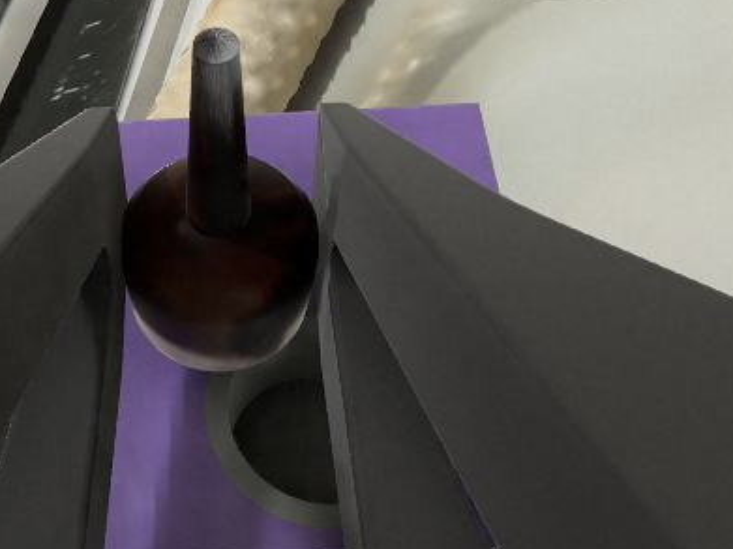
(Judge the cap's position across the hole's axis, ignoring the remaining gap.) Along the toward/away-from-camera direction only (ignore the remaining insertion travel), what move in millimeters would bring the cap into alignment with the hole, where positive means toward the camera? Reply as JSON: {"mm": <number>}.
{"mm": 10}

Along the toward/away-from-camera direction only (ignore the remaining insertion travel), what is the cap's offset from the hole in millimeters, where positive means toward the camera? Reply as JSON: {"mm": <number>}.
{"mm": -10}

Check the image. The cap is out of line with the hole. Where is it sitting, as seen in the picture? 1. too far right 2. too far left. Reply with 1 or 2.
2

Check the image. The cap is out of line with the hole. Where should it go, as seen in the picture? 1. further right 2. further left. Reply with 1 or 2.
1
